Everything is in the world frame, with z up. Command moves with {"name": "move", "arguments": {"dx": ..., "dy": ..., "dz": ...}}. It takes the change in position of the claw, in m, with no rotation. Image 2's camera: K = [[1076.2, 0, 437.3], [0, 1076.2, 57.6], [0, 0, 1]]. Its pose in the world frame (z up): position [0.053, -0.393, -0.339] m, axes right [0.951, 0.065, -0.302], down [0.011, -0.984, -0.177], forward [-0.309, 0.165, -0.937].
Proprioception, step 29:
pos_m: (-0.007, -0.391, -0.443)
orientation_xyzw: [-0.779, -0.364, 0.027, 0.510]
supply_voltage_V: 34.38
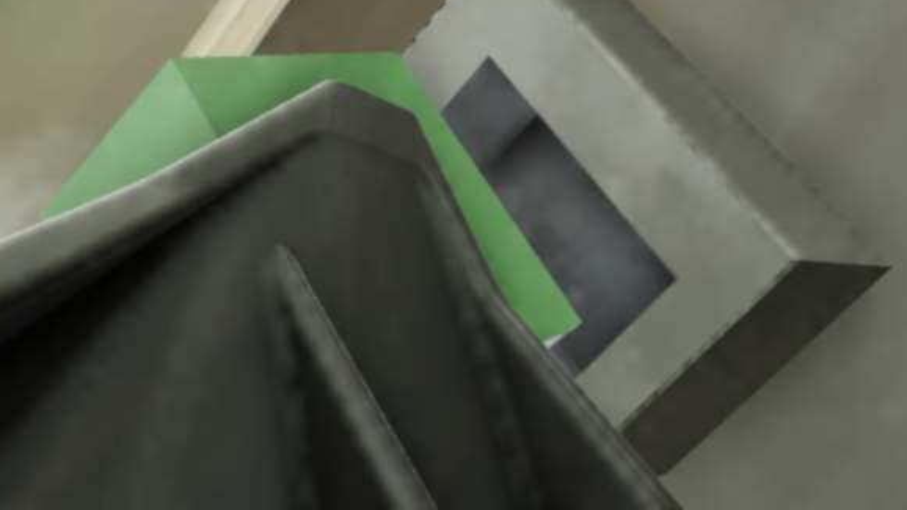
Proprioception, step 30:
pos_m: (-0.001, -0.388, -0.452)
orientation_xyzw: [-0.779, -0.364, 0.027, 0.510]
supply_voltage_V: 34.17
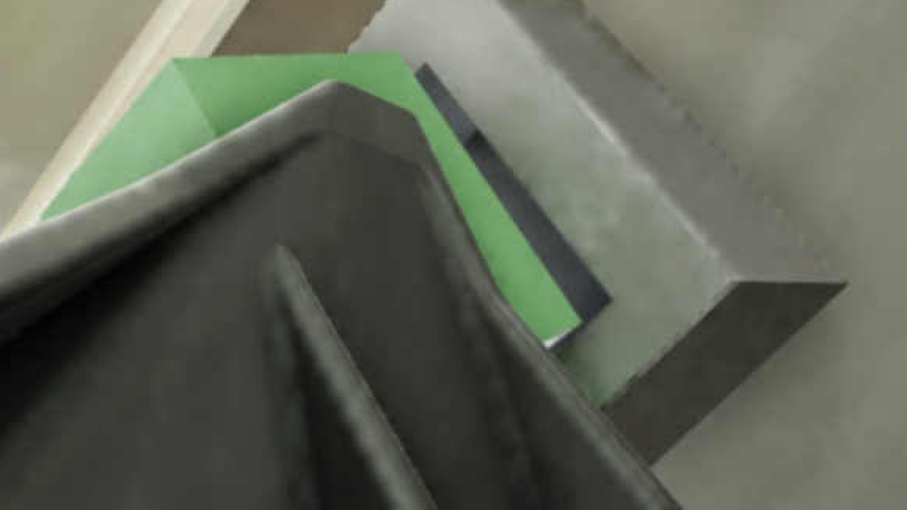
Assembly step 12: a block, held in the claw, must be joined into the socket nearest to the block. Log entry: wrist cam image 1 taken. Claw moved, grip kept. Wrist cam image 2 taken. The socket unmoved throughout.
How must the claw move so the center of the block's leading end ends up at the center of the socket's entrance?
{"name": "move", "arguments": {"dx": 0.002, "dy": 0.000, "dz": -0.005}}
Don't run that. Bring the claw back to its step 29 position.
{"name": "move", "arguments": {"dx": -0.006, "dy": -0.003, "dz": 0.009}}
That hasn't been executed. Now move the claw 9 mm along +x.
{"name": "move", "arguments": {"dx": 0.009, "dy": 0.000, "dz": 0.000}}
